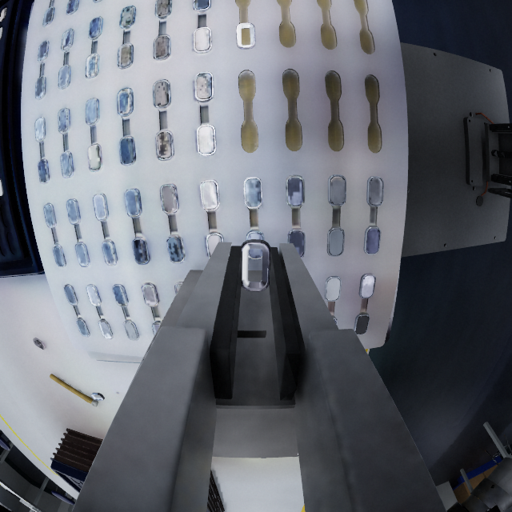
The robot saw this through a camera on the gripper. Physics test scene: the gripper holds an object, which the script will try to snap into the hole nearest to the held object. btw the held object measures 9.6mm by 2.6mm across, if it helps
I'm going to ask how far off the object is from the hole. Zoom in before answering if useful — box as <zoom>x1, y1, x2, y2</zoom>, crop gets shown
<zoom>170, 180, 340, 350</zoom>
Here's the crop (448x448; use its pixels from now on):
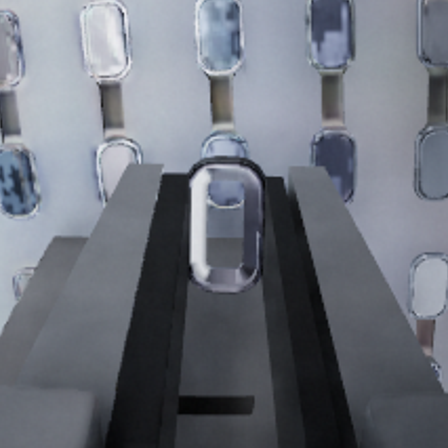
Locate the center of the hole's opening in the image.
(211, 405)
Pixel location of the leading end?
(223, 293)
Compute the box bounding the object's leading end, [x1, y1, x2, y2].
[189, 288, 258, 297]
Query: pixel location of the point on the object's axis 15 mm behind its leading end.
(226, 164)
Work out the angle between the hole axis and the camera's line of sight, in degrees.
53°
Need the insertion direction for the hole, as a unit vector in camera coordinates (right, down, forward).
[0.00, 0.94, 0.34]
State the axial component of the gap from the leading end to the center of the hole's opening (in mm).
16.4 mm
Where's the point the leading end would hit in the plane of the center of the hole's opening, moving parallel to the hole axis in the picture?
(223, 405)
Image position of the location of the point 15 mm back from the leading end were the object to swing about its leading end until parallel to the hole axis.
(223, 169)
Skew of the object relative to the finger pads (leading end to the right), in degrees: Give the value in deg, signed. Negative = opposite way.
0
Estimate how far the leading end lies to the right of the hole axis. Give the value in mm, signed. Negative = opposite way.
1.6
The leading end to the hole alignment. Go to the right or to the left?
left
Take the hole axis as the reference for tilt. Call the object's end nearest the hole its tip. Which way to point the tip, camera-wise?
Away from the camera.
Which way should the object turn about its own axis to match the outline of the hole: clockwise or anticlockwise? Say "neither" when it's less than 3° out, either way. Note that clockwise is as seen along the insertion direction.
neither
